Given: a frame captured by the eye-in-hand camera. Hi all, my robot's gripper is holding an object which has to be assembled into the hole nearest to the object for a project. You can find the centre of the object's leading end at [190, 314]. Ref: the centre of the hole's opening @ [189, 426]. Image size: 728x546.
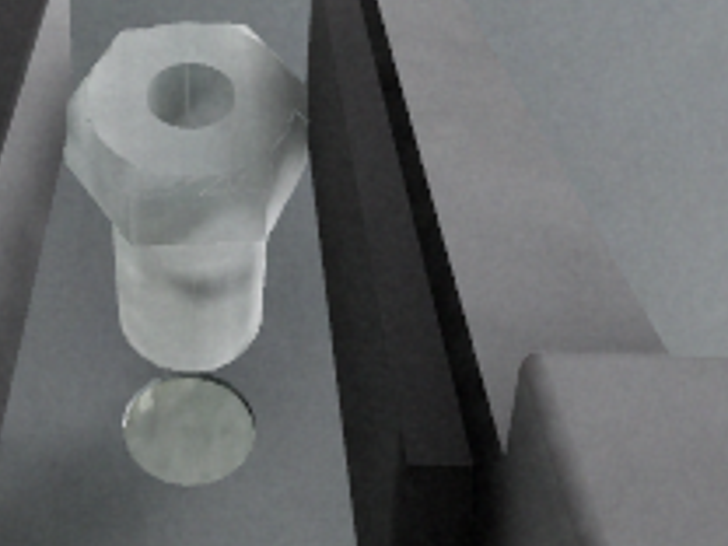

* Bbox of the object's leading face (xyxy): [119, 256, 260, 377]
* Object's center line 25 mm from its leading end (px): [190, 95]
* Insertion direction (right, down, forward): [0.02, 0.77, 0.64]
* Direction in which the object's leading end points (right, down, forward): [0.02, 0.70, 0.71]
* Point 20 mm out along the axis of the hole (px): [189, 272]
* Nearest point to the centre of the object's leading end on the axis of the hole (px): [189, 312]
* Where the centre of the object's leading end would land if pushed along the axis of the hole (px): [189, 429]
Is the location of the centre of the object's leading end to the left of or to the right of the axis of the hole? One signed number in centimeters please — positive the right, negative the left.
0.00
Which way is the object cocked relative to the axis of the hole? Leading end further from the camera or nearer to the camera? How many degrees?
Further, 6°
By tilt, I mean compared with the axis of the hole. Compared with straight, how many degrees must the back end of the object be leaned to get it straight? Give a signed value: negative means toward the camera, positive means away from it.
+6°
